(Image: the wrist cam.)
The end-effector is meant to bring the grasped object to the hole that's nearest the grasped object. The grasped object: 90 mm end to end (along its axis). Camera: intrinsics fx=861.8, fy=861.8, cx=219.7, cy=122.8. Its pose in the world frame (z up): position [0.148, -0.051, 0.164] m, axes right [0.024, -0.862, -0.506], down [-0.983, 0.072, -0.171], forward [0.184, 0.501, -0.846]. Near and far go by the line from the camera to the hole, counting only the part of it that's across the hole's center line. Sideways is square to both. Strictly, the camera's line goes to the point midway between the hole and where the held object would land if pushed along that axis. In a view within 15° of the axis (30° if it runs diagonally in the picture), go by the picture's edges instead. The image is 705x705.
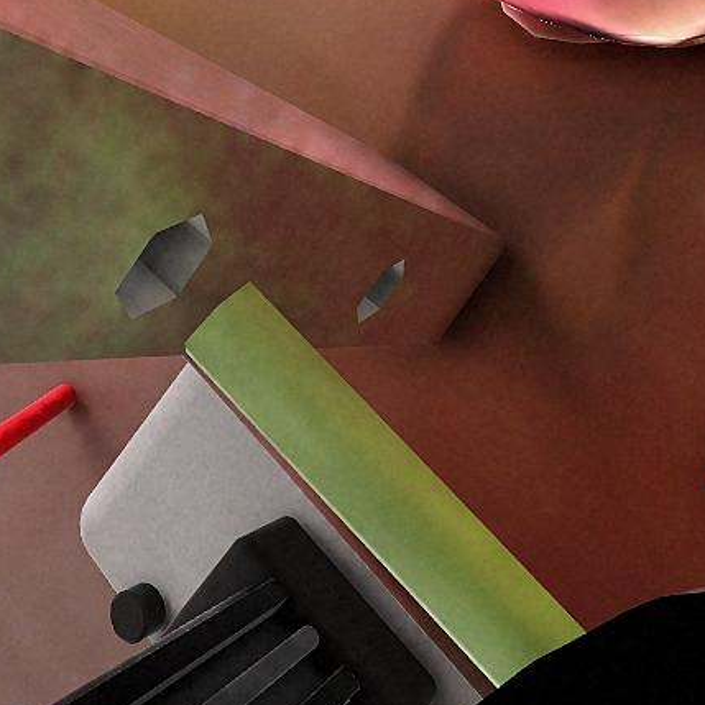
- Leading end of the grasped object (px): (216, 316)
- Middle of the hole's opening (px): (166, 267)
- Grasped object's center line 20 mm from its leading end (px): (401, 521)
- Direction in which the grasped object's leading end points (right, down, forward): [-0.67, -0.68, 0.29]
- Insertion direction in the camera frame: [-0.68, -0.52, 0.51]
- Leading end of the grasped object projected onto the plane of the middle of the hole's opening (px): (166, 268)
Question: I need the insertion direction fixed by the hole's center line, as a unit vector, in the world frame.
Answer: [0.59, 0.81, 0.00]
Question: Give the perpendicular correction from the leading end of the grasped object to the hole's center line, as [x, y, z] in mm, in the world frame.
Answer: [0.1, -0.1, 0.2]
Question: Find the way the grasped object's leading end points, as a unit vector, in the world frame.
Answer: [0.71, 0.68, 0.21]
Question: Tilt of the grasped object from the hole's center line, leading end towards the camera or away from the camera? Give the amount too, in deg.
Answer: 15° towards
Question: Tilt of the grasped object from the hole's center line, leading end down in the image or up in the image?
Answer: Up
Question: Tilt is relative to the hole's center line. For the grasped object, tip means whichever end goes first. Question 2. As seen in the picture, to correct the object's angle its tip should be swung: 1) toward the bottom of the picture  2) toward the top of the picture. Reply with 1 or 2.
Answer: 1
